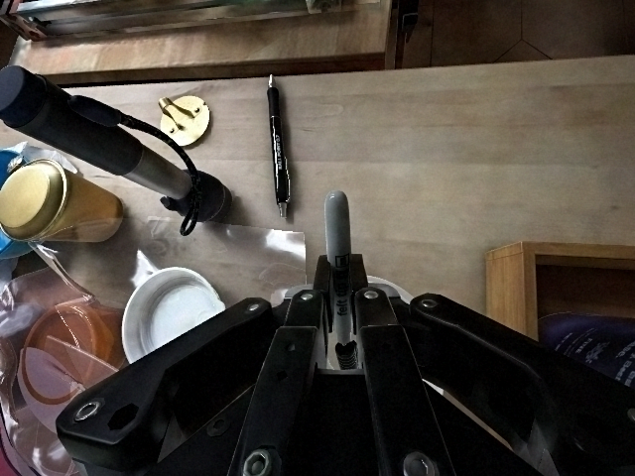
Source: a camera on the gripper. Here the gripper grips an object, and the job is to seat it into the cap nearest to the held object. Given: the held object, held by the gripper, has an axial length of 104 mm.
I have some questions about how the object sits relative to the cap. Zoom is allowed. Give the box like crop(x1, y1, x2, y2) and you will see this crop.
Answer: crop(270, 290, 370, 390)
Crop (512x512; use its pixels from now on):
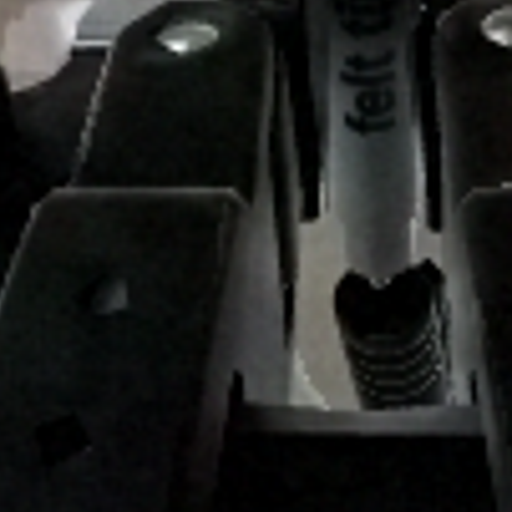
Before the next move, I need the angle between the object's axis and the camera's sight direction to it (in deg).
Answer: 34 deg
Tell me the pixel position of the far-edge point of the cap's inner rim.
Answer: (373, 259)
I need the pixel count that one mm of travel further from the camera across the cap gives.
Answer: 7.1
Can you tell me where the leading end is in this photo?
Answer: (379, 281)
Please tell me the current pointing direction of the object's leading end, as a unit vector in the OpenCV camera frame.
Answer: [0.09, 0.83, 0.56]
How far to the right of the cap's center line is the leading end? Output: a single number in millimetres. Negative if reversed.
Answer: 0.1
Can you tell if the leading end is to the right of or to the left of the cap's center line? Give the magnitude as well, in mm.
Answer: Right, 0.1 mm
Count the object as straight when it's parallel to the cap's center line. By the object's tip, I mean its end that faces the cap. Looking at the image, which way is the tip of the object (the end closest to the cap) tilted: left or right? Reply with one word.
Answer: left
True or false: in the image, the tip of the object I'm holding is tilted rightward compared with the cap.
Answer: False
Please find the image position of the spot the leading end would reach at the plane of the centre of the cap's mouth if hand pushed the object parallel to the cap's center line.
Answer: (382, 295)
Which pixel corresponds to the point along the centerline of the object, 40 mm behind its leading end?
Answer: (367, 54)
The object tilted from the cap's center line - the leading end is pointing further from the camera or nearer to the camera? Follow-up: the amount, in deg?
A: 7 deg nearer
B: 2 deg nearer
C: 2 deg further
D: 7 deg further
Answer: C
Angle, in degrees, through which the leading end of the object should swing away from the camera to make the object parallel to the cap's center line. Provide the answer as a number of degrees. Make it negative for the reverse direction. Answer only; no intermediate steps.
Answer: -2
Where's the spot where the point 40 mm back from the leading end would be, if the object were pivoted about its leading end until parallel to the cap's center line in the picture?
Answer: (328, 50)
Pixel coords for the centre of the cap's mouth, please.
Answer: (381, 296)
